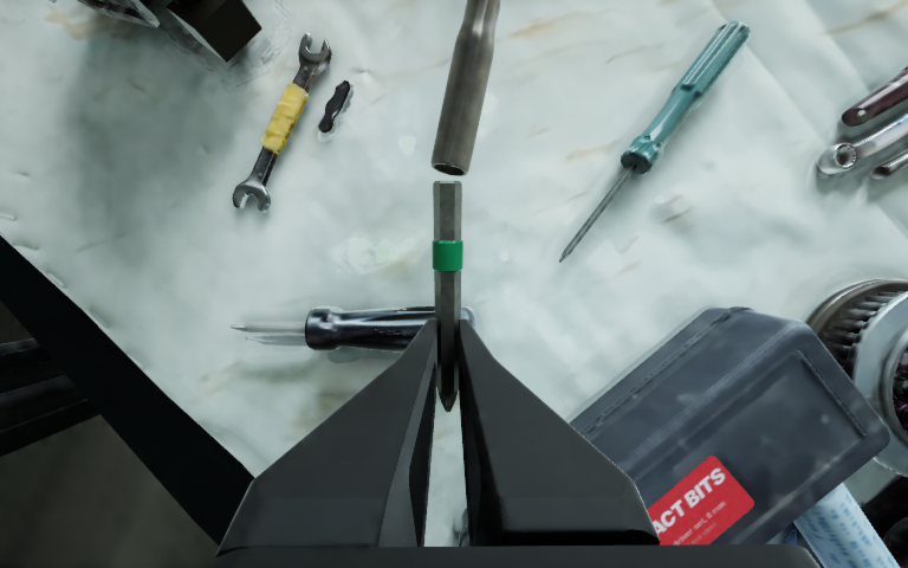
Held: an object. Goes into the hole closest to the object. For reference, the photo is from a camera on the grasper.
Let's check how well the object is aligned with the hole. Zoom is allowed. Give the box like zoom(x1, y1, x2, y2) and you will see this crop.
zoom(360, 140, 520, 300)
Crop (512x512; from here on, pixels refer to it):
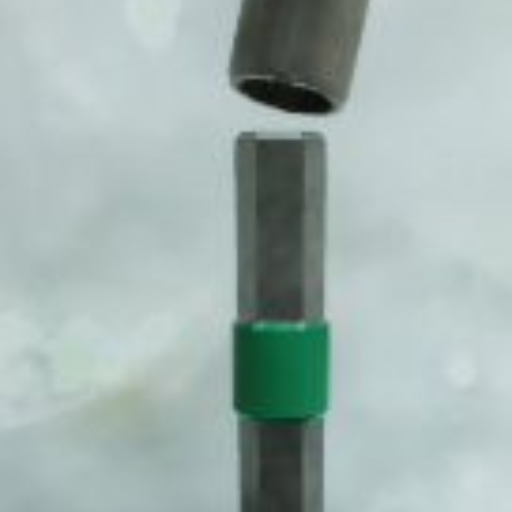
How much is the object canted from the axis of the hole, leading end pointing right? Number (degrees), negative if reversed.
-12
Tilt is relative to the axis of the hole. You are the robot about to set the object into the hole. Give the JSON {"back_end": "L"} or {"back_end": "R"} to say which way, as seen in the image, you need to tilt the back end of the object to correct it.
{"back_end": "L"}
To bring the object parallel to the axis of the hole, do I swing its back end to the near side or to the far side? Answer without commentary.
Near side
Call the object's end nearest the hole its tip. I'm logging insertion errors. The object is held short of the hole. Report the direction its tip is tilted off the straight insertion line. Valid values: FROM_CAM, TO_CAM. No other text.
TO_CAM
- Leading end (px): (280, 132)
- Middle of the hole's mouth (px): (286, 96)
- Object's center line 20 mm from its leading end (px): (280, 332)
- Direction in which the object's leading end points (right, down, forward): [0.00, -0.97, -0.25]
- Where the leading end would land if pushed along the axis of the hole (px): (287, 96)
